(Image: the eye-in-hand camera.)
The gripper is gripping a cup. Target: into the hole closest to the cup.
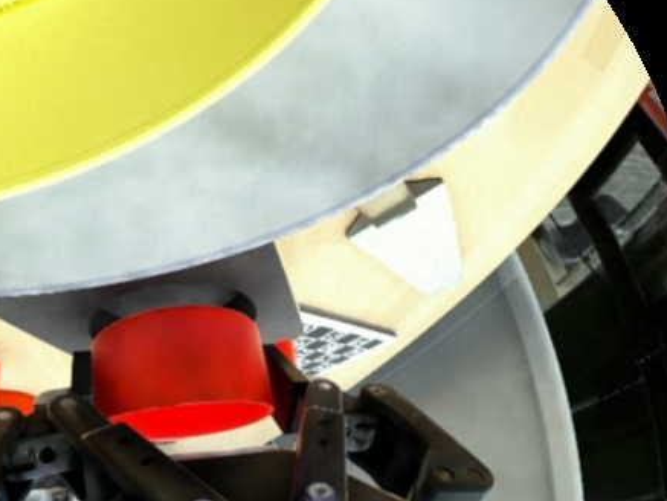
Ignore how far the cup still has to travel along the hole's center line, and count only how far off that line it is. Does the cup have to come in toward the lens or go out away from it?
out
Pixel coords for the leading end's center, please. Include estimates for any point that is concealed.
(174, 341)
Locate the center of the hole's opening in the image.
(173, 326)
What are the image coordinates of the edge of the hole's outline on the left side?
(89, 336)
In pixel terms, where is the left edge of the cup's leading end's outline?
(93, 350)
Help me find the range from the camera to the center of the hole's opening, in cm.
18.6 cm
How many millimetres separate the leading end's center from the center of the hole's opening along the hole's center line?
11 mm
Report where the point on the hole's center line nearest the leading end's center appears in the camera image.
(175, 349)
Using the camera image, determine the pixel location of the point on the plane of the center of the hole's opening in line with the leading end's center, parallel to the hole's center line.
(171, 317)
